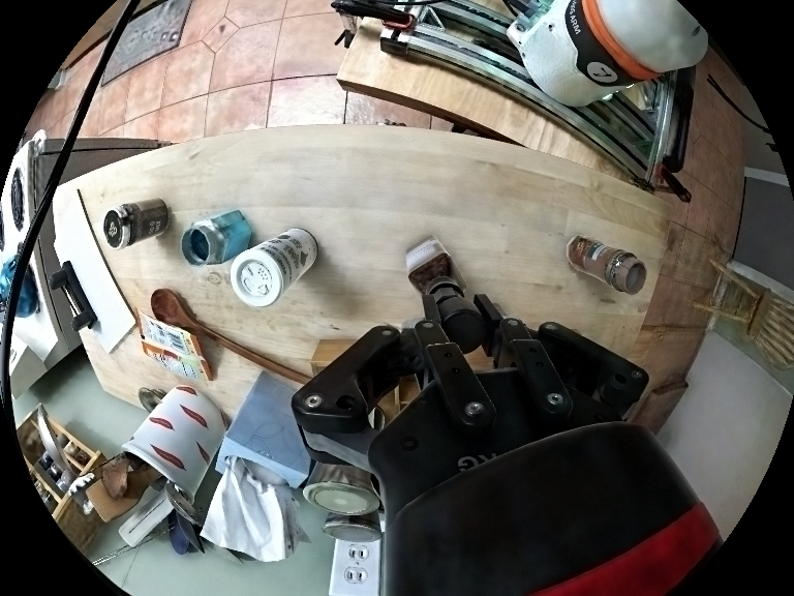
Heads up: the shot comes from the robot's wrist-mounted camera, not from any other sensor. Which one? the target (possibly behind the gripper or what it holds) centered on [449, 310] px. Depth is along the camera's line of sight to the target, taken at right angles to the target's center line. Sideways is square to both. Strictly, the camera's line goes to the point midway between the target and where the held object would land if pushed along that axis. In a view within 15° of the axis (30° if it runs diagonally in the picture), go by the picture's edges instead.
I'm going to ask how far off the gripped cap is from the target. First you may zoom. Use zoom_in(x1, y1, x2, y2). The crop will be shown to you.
zoom_in(390, 260, 500, 370)
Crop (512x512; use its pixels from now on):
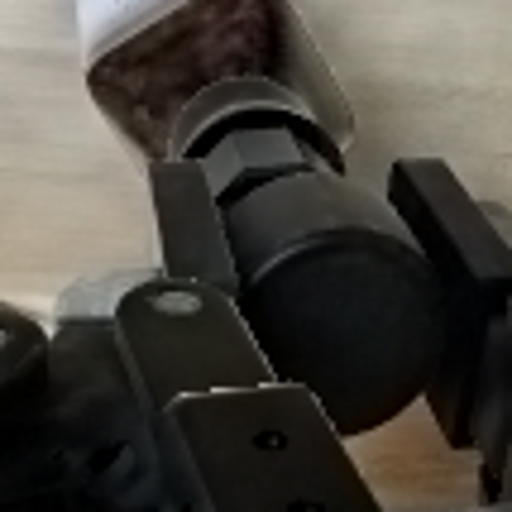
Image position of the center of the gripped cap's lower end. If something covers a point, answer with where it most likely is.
[307, 271]
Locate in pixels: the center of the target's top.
[276, 233]
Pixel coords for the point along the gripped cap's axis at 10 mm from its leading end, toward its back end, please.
[323, 308]
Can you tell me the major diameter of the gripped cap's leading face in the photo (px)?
213
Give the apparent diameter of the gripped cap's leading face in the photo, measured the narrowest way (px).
188
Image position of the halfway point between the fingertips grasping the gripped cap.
[289, 227]
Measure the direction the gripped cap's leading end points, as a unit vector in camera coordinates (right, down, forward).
[0.00, -0.37, 0.93]
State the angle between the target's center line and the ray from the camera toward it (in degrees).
27.0
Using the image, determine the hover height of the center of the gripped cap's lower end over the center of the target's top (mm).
19.7
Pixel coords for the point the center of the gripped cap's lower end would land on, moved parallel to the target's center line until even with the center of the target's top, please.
[279, 207]
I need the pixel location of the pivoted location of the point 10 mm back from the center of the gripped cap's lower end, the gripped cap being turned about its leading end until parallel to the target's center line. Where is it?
[323, 309]
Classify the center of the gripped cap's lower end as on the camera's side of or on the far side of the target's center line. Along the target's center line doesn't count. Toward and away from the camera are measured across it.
Camera's side
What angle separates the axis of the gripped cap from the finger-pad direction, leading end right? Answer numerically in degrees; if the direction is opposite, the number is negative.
0.1
